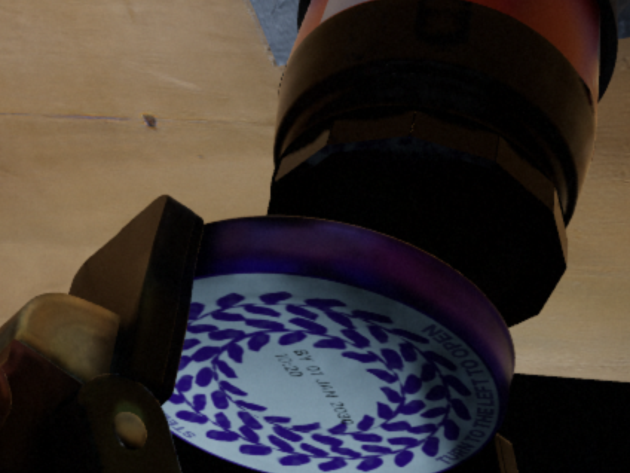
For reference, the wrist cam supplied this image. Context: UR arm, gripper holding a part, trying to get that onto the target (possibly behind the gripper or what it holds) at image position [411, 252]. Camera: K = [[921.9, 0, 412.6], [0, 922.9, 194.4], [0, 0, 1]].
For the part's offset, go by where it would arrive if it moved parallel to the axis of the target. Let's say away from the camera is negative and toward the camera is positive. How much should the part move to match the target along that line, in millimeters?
-6.0 mm
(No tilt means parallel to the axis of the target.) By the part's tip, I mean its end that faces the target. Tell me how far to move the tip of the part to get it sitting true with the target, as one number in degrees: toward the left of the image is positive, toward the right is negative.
-2°
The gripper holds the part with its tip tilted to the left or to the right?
The tip is tilted to the left.
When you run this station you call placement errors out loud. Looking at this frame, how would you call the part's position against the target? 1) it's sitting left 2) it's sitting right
1
